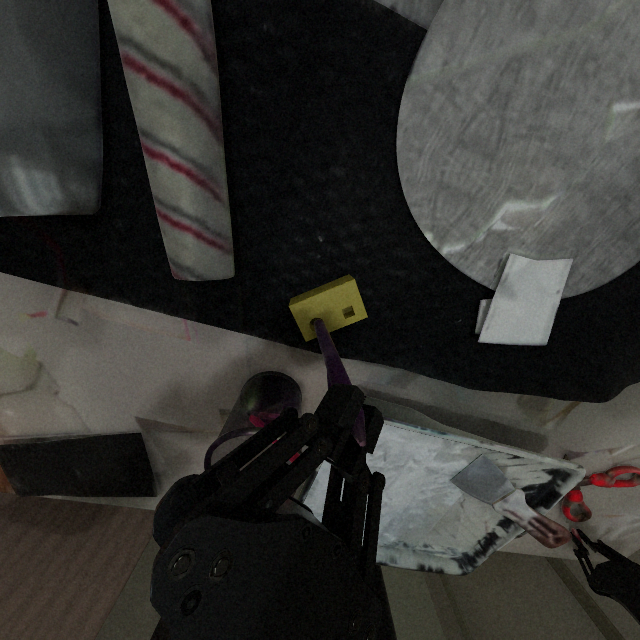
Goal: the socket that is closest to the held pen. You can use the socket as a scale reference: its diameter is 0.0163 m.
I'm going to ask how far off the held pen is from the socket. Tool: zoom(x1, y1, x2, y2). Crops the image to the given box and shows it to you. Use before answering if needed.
zoom(260, 280, 360, 380)
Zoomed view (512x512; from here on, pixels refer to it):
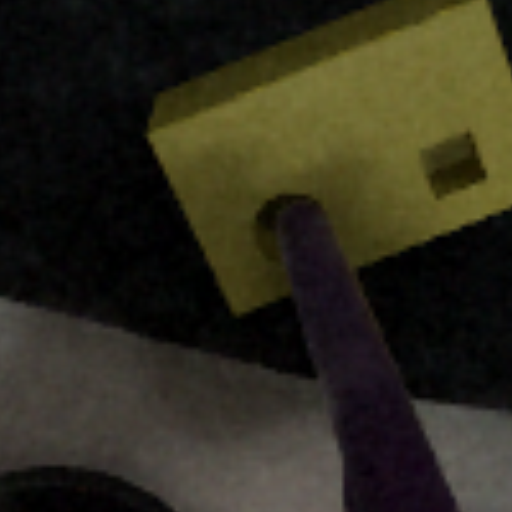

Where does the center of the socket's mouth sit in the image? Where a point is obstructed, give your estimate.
[292, 230]

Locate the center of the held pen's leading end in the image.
[301, 222]

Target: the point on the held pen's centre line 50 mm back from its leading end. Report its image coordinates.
[339, 333]

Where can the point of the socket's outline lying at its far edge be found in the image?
[296, 266]

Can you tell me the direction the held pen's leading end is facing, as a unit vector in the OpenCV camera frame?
[-0.12, -0.34, 0.93]

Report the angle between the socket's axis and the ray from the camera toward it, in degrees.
22°

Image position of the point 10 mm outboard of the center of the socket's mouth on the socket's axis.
[294, 249]

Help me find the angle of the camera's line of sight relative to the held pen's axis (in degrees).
22°

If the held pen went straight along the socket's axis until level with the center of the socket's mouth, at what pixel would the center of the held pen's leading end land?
[301, 219]

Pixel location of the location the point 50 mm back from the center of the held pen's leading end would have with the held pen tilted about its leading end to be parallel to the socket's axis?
[317, 336]

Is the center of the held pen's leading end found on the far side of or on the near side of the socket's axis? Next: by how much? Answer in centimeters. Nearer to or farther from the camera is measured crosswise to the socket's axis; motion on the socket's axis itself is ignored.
Near side, 0.21 cm

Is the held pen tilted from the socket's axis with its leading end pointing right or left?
Left

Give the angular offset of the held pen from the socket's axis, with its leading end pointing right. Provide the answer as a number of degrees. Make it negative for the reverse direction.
-4
